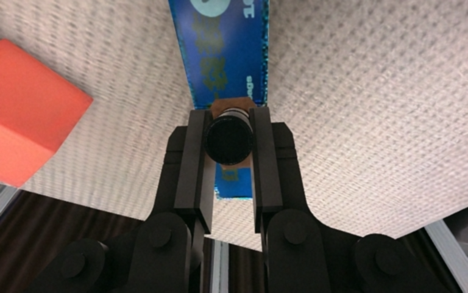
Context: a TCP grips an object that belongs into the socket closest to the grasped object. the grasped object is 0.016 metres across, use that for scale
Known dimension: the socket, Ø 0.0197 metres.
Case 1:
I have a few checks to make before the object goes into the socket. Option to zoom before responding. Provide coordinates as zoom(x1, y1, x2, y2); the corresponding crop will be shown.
zoom(130, 0, 340, 210)
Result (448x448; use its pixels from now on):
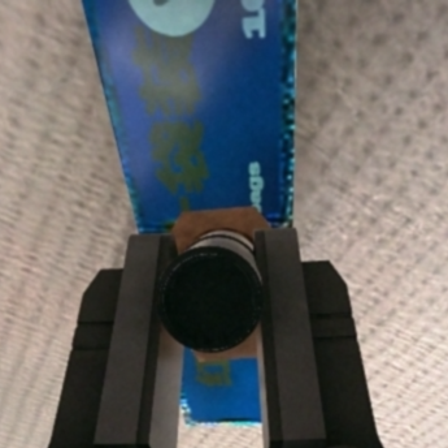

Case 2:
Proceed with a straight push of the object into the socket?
No. Swing the object's tail end 3° to the right and 26° further from the camera, pivoting on its leading end. Shift the object 2.1 mm further from the camera. Then push it straight in.
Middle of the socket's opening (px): (222, 268)
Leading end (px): (222, 269)
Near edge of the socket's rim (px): (227, 311)
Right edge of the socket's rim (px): (266, 263)
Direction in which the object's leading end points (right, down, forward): [0.04, -0.17, 0.98]
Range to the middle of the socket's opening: 11.6 cm
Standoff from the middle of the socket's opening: 5.0 mm
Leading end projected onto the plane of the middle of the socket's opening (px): (223, 277)
